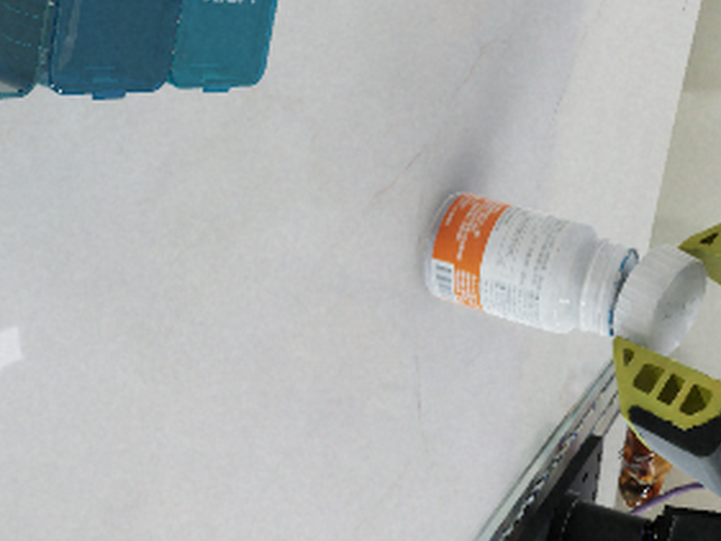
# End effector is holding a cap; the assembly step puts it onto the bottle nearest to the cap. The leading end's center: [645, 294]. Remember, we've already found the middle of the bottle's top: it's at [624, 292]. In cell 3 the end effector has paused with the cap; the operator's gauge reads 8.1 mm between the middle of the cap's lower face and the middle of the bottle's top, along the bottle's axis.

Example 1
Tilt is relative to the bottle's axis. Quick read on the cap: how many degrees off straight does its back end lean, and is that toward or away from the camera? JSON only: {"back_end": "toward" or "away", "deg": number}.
{"back_end": "toward", "deg": 14.8}
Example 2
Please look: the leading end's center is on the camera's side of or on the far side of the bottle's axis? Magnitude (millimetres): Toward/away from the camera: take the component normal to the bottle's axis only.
Hard to tell from this view: probably between 7.0 mm to the camera's side and 14.0 mm to the far side. I'd look again from closer, or from another side.
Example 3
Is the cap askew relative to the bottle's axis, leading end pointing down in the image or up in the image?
up
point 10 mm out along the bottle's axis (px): [649, 299]
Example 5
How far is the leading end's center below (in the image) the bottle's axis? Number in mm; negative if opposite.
-1.3
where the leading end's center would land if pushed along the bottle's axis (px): [625, 289]
